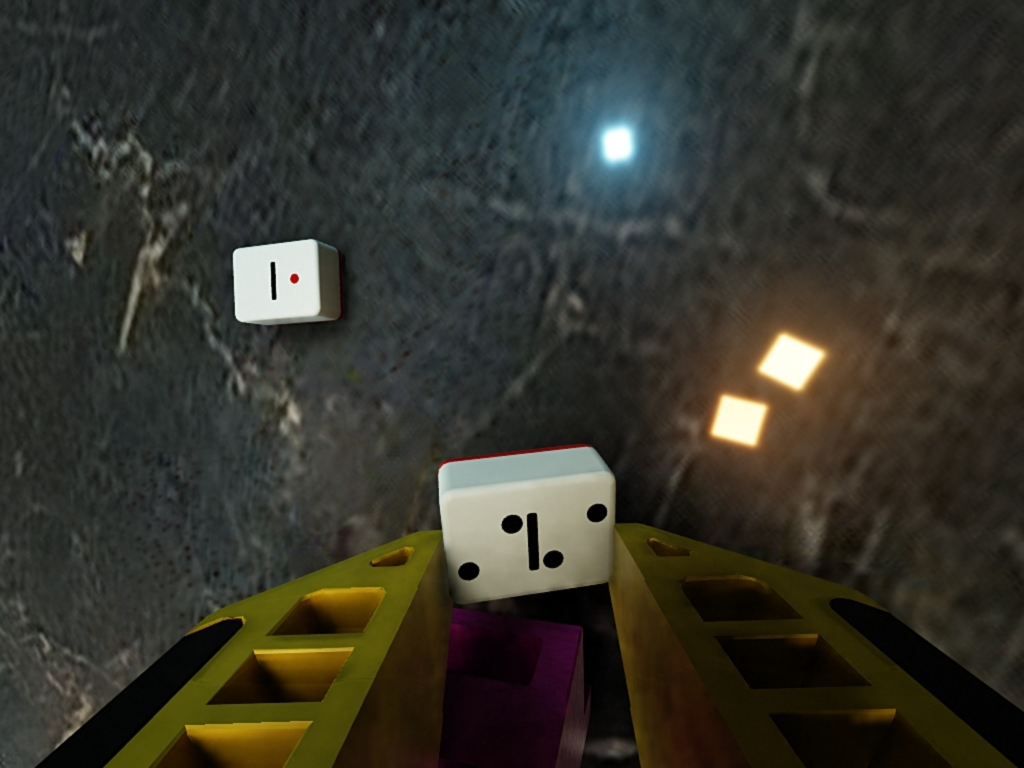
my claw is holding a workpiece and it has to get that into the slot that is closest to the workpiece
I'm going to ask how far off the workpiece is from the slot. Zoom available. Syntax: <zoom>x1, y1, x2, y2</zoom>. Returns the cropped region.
<zoom>370, 248, 890, 768</zoom>
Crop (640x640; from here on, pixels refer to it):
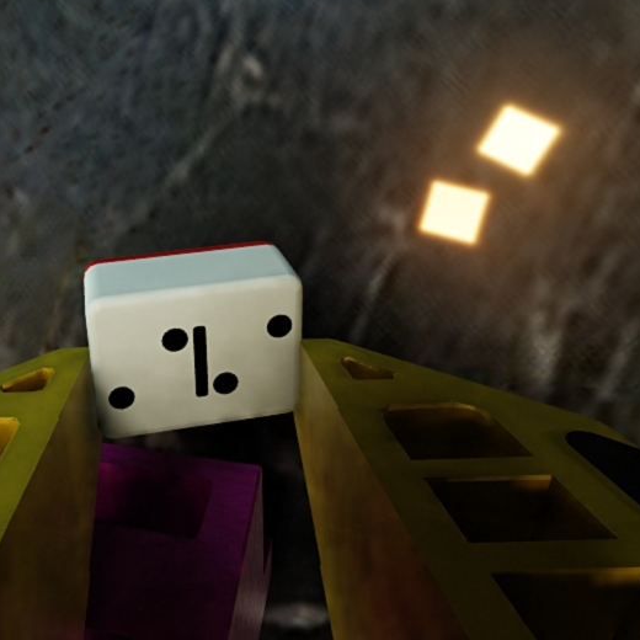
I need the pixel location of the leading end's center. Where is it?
(195, 398)
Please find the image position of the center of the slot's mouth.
(126, 494)
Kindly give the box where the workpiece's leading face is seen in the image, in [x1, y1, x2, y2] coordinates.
[97, 360, 302, 444]
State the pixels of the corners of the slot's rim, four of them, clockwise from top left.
(66, 456), (215, 479), (197, 539), (32, 509)
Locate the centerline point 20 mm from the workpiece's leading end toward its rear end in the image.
(189, 278)
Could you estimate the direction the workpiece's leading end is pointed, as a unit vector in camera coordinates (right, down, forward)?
[0.05, 0.95, 0.30]
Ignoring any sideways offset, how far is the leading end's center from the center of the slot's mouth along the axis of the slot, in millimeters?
27 mm
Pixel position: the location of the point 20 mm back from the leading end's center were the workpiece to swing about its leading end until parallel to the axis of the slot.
(189, 273)
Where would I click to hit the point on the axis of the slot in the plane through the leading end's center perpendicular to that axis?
(116, 355)
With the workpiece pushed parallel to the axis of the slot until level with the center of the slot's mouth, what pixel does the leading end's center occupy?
(201, 553)
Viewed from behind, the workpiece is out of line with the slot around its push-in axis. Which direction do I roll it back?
Clockwise
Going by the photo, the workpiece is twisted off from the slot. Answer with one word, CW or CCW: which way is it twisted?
CCW
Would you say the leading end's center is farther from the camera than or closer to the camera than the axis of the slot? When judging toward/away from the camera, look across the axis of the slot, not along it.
Closer
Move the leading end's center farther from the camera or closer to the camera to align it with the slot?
Farther
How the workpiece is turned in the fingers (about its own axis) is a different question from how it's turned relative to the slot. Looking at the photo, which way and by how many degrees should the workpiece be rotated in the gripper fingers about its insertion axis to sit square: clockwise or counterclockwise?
clockwise, 9°
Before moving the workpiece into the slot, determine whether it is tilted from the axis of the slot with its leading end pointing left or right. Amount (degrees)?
Right, 1 degree
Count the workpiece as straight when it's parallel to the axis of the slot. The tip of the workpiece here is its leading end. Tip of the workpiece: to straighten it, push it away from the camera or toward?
Toward
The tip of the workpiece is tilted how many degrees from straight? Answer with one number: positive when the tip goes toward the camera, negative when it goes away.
-5°
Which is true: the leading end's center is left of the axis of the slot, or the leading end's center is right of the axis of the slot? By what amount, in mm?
Right, 12 mm
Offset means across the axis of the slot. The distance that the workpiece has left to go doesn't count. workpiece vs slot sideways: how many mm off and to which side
12 mm, right
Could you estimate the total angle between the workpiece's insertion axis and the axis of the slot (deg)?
5 degrees
